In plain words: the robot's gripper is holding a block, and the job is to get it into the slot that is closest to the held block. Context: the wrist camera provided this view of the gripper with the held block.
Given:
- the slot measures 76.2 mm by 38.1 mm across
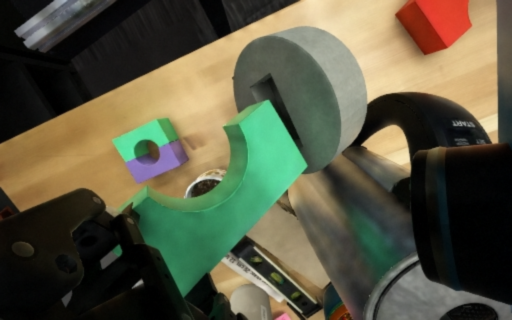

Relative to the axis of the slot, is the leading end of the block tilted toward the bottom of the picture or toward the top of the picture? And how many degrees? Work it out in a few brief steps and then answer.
Leading end at (278, 135)
50 mm back along its center line: (242, 168)
If it were straight, that would be at (238, 160)
The difference has a component of 9.0 px toward the bottom of the picture
At about 1.13 px/mm, that's 9.0 / 1.13 = 8.0 mm
Its rear end leans asin(8.0 / 50) = 9° that way, so its leading end points toward the top of the picture
=> up, 9°

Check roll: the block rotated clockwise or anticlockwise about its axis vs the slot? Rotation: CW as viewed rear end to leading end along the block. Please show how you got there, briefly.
Across its leading end, its midline runs from (258, 102) to (295, 164)
Matched to the slot, that would run from (256, 103) to (297, 164)
So it's rolled about 5° clockwise
=> clockwise

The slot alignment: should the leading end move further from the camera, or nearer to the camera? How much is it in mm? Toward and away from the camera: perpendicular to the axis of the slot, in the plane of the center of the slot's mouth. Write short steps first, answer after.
Leading end at (278, 135), slot at (275, 116)
Gap along the axis ≈ 11.4 mm
Pushed straight in, it lands at (285, 130)
Its miss has a component of 1.7 px nearer to the camera
Scale that way ≈ 0.63 px/mm
Offset = 1.7 / 0.63 = 2.7 mm
=> further, 2.7 mm

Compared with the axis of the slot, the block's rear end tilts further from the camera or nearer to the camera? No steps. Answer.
further

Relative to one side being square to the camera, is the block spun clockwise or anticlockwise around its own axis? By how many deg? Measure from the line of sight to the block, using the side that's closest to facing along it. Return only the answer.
clockwise, 22°
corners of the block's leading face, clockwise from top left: (248, 105), (269, 98), (308, 166), (284, 162)
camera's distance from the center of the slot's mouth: 20.3 cm
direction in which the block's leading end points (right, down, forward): [0.69, -0.64, 0.34]
